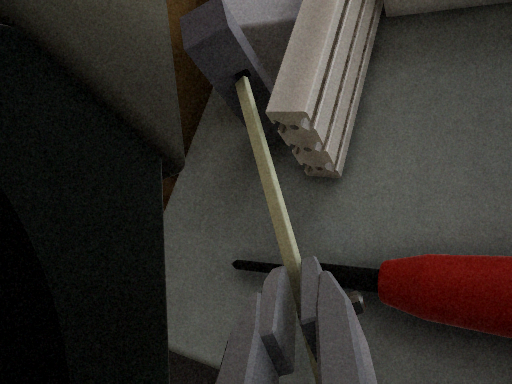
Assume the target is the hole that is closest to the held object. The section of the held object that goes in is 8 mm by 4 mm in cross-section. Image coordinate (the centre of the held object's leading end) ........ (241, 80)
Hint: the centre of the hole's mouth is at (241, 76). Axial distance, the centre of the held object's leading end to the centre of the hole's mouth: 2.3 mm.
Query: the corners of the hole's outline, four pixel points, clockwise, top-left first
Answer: (230, 76), (247, 68), (251, 75), (235, 83)
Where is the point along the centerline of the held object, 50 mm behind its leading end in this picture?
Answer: (262, 154)
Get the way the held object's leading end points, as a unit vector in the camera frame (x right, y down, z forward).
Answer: [-0.23, -0.87, 0.44]
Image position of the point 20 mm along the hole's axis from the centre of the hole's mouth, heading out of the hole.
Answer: (247, 101)
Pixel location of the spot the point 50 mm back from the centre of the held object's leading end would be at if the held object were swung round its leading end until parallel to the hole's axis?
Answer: (258, 149)
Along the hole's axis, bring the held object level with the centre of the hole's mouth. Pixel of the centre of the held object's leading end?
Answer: (240, 77)
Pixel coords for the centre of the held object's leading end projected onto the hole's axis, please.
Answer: (242, 78)
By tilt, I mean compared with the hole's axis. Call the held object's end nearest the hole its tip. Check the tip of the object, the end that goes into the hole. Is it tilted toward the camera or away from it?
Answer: Toward the camera
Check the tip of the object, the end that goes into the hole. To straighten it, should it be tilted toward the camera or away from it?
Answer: Away from it
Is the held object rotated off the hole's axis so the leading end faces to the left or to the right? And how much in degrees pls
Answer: left, 1°
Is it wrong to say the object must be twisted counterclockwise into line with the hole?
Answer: Yes
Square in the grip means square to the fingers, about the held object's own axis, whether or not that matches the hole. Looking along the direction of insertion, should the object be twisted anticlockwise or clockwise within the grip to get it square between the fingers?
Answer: clockwise
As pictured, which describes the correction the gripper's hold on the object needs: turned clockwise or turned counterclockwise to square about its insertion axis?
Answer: It needs to be turned clockwise.
